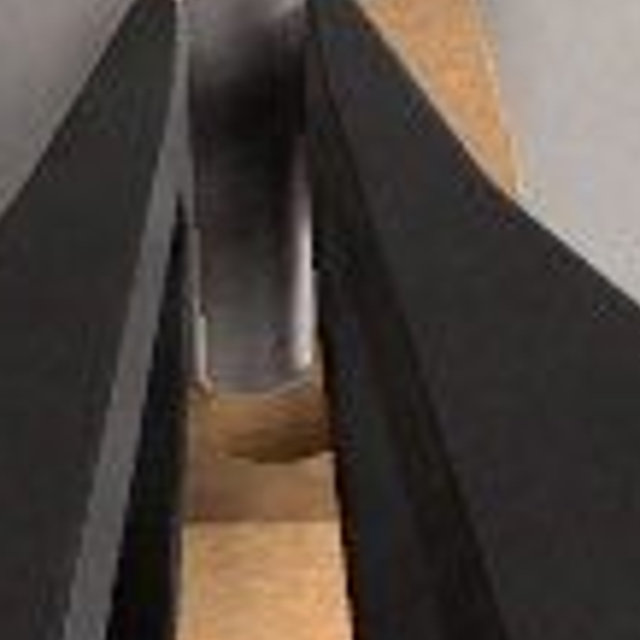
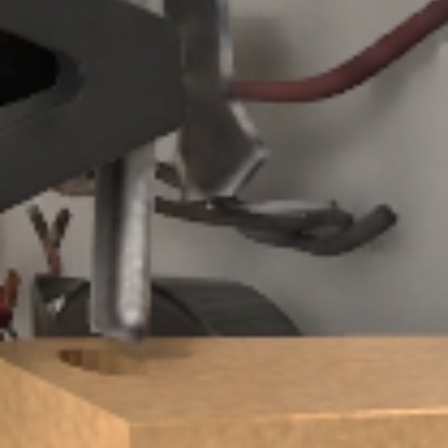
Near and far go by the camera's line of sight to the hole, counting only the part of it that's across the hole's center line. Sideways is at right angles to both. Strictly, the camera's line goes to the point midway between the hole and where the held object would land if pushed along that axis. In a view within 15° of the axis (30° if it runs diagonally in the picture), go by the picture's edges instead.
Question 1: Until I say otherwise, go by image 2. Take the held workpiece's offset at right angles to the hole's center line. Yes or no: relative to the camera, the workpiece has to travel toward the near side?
Yes
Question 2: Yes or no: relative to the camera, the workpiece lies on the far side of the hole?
Yes
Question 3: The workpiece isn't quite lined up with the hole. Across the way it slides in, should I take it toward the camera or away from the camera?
toward
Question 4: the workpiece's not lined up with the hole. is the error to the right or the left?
to the right
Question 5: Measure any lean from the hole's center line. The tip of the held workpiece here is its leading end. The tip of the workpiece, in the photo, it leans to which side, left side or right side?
left
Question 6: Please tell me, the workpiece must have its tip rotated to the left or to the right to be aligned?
To the right.
